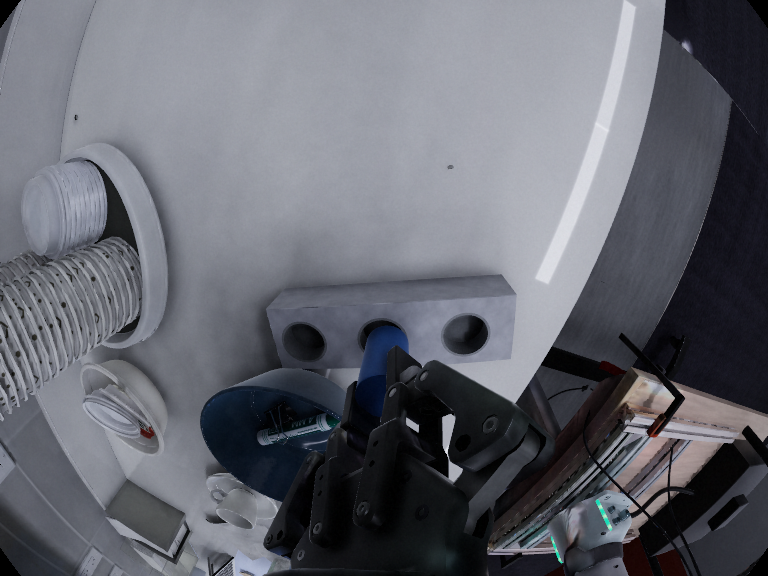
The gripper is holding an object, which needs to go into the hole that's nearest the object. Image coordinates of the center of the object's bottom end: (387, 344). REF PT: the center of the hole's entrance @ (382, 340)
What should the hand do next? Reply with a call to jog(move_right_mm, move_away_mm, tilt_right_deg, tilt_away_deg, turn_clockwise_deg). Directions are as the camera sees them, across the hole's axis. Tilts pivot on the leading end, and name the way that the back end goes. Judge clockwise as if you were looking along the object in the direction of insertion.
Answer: jog(-4.0, -1.8, -1, 3, 0)
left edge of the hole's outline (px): (360, 336)
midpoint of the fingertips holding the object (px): (384, 376)
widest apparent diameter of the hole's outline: 45 px
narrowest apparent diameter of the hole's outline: 38 px
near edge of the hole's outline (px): (385, 320)
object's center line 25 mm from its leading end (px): (385, 363)
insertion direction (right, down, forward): [0.08, -0.37, 0.93]
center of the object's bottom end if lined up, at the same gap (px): (382, 341)
